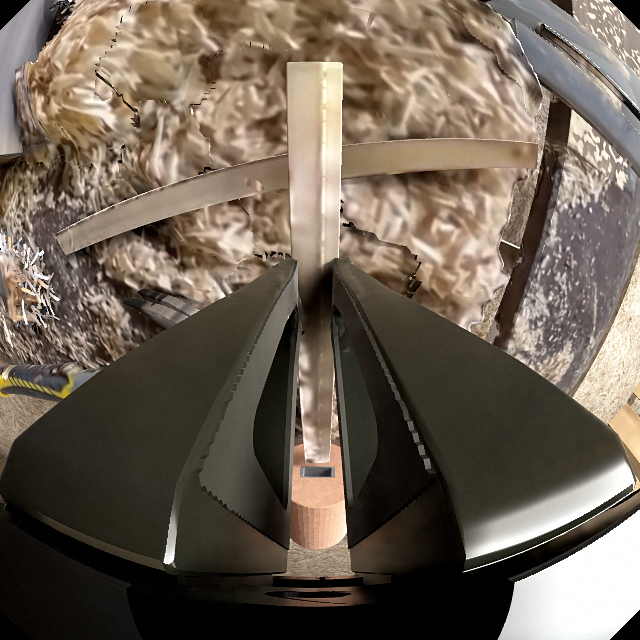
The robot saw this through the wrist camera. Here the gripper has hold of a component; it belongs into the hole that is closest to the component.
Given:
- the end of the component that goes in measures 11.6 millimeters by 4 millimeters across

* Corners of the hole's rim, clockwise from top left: (303, 467), (331, 467), (331, 476), (303, 476)
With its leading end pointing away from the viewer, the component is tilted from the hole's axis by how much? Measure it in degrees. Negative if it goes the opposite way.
0
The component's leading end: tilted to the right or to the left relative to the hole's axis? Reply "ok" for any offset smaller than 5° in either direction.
ok
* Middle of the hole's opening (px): (317, 471)
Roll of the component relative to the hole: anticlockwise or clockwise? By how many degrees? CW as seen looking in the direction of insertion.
Anticlockwise, 1°
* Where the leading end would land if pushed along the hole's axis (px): (317, 469)
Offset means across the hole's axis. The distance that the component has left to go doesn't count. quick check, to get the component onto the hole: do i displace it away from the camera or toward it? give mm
toward the camera, 2 mm
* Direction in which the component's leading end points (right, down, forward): [0.00, 0.90, 0.44]
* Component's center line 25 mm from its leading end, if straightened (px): (317, 421)
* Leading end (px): (317, 460)
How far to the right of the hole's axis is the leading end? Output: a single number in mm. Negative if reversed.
0
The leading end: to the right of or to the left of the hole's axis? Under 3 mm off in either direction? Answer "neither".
neither
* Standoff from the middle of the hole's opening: 7 mm
